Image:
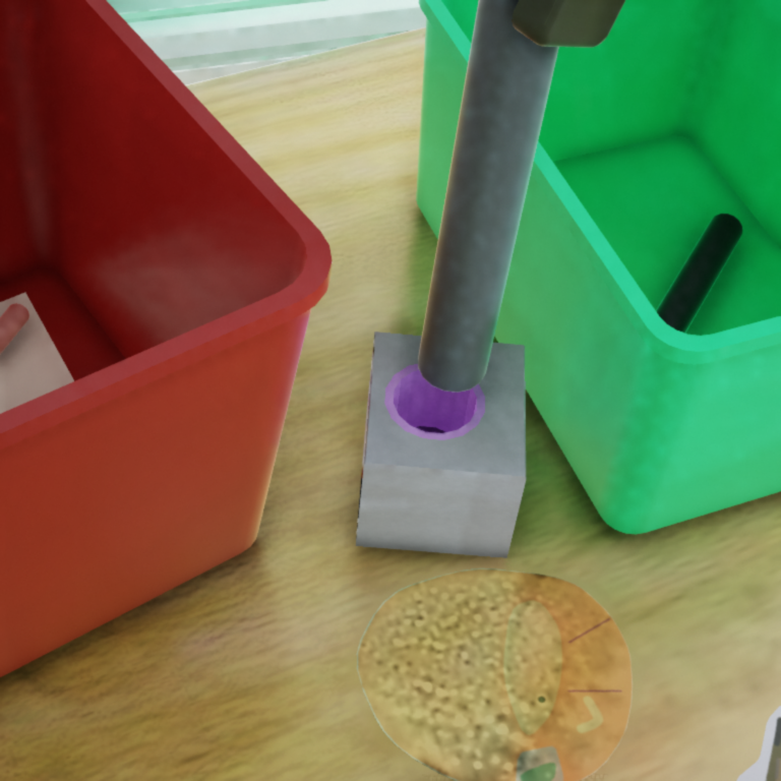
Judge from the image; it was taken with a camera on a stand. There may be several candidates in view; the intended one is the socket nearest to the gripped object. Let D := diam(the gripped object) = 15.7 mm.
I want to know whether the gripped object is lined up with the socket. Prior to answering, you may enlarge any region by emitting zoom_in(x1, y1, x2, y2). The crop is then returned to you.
zoom_in(330, 180, 610, 460)
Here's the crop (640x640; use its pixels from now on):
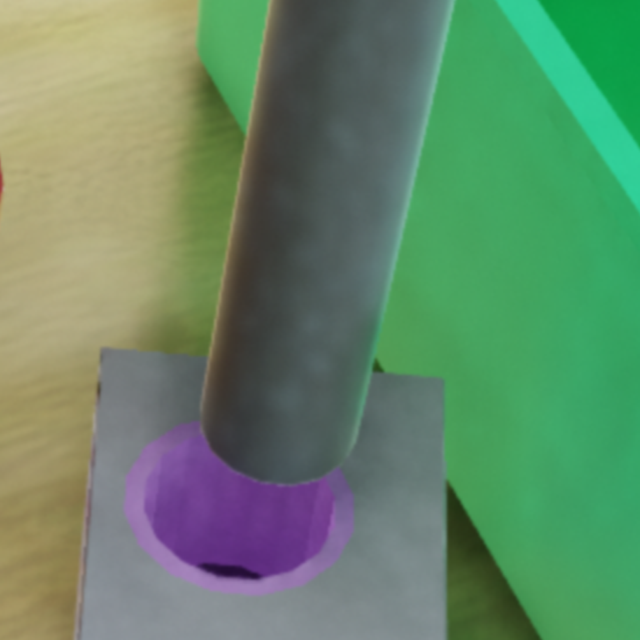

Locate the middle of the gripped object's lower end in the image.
(276, 433)

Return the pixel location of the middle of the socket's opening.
(239, 503)

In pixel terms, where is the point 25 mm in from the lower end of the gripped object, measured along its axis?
(310, 260)

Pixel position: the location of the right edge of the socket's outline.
(335, 519)

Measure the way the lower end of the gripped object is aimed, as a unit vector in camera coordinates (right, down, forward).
[-0.10, 0.65, 0.75]

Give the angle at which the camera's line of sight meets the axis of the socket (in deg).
40

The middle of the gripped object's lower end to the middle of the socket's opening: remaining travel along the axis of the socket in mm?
8.2 mm

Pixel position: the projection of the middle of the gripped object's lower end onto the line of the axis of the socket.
(247, 451)

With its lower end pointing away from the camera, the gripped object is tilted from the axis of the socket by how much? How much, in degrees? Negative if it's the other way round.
-1

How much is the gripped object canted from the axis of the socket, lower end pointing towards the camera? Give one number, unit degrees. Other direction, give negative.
1

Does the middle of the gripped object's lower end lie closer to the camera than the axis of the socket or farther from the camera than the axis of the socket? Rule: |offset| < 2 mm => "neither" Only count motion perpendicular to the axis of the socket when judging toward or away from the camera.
farther

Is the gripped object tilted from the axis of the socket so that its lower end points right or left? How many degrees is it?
1 degree left

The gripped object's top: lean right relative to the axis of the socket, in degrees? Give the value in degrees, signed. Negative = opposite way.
1

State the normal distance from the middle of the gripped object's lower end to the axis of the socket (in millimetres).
3.8
